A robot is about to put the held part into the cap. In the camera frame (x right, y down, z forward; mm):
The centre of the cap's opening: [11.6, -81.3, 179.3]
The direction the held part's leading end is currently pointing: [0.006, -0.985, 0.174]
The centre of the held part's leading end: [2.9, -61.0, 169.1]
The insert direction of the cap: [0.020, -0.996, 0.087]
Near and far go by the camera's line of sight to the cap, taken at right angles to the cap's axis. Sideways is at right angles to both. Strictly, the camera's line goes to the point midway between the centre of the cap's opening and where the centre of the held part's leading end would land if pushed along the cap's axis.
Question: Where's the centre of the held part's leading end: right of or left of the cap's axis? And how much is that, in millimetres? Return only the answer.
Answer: Left, 8 mm
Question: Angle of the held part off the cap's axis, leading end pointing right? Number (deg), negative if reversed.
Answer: -1.0
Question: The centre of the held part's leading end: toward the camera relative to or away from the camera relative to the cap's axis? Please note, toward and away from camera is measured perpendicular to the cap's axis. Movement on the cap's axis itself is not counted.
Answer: Toward
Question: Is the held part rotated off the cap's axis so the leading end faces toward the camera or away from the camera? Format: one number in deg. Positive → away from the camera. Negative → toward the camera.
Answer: 5.0
